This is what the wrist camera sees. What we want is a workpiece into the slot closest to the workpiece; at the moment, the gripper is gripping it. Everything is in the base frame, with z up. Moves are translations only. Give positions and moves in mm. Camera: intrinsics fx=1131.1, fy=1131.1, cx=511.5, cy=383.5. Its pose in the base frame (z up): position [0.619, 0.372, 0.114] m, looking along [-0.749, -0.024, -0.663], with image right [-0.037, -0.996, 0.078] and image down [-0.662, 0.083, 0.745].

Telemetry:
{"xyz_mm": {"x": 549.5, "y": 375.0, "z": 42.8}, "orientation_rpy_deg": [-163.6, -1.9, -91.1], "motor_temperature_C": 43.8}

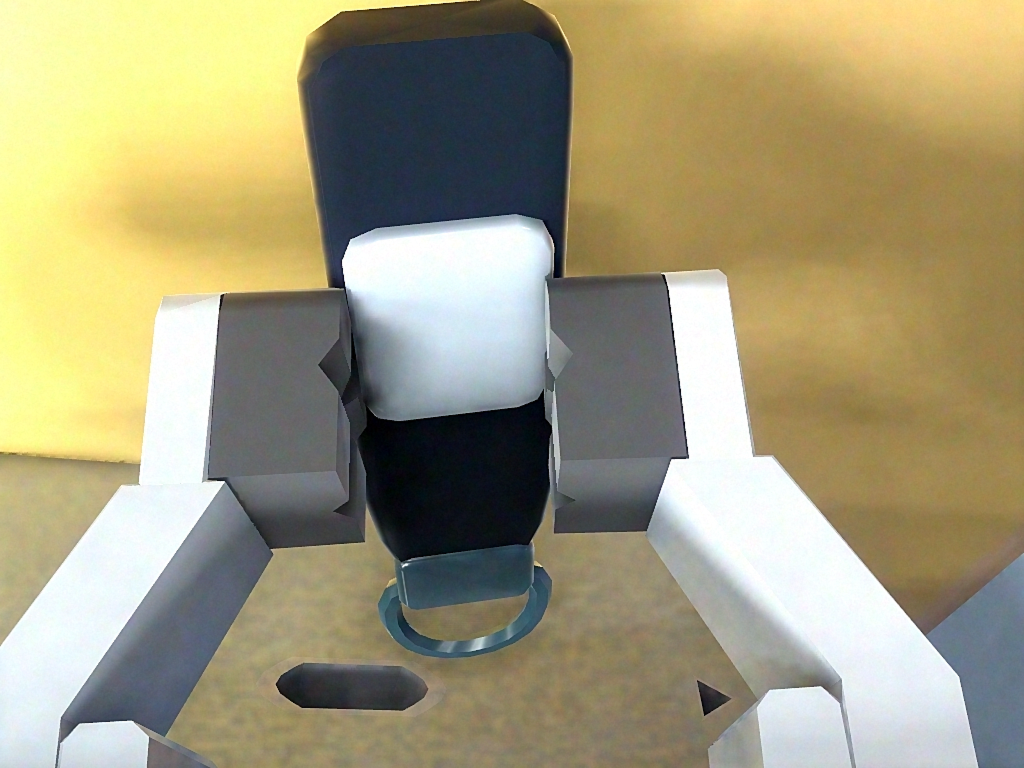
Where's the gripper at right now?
{"x": 549.5, "y": 375.0, "z": 42.8}
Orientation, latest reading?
[-163.6, -1.9, -91.1]
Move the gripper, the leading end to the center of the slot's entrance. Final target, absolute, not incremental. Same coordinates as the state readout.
{"x": 531.6, "y": 392.5, "z": 37.0}
